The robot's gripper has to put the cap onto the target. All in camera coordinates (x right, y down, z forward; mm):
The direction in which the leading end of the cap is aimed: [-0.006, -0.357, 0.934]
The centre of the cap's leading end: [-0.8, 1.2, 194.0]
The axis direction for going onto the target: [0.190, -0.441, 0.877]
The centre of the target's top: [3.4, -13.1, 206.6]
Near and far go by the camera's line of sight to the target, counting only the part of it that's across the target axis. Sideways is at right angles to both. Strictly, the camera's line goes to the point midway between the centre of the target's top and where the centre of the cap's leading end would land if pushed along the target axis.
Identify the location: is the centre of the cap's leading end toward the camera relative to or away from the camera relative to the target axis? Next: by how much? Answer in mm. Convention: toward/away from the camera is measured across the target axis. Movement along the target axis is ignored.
Away, 6.9 mm

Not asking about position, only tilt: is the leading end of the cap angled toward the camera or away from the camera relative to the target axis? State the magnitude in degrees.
Away, 10°

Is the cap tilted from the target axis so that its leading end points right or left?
Left
